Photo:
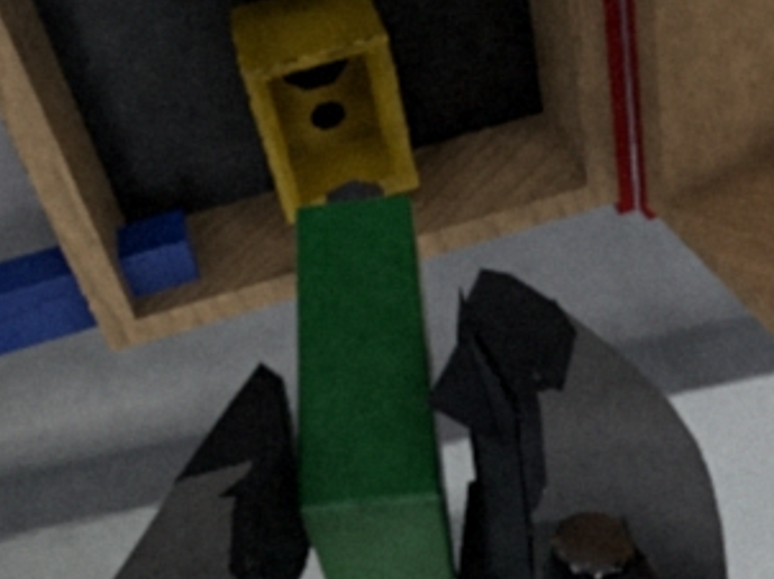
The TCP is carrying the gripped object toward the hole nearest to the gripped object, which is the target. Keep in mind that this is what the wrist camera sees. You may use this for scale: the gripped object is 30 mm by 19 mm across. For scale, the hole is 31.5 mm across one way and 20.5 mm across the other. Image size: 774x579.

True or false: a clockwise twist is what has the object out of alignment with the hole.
True
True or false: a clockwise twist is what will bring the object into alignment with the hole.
False
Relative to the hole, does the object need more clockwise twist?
No.
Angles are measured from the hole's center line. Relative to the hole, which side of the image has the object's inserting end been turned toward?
Right
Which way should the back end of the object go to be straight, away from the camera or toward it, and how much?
Toward the camera, 8 degrees.
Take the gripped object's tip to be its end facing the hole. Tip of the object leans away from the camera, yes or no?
No
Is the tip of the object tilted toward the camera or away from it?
toward
